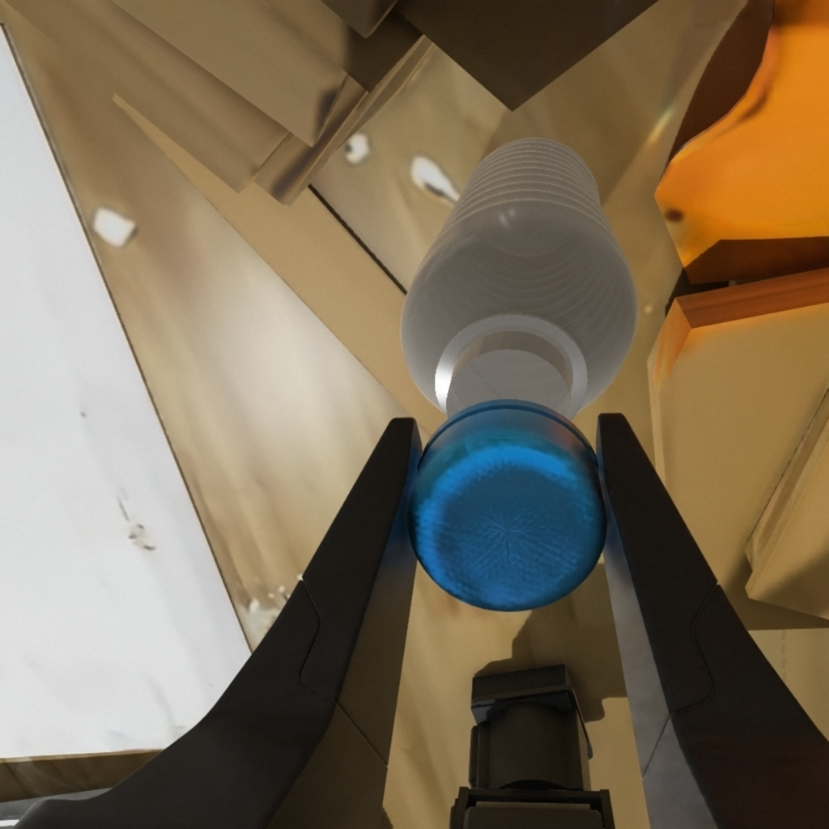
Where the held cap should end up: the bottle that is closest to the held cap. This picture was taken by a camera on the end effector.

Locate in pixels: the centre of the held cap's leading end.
(508, 486)
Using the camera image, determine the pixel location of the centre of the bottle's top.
(507, 405)
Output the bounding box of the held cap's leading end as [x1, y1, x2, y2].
[416, 399, 601, 566]
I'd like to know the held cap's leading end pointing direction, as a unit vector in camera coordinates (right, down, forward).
[0.12, -0.33, 0.94]
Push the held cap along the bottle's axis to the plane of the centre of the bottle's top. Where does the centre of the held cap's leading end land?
(508, 397)
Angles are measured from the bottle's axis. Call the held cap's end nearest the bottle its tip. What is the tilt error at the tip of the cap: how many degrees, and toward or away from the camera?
9.2° away from the camera
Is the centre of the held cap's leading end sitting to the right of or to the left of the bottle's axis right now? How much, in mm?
right, 0.2 mm
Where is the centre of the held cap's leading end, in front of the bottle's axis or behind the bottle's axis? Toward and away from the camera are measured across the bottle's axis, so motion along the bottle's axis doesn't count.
in front
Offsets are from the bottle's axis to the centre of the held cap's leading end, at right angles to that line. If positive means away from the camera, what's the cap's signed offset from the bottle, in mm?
-1.9 mm
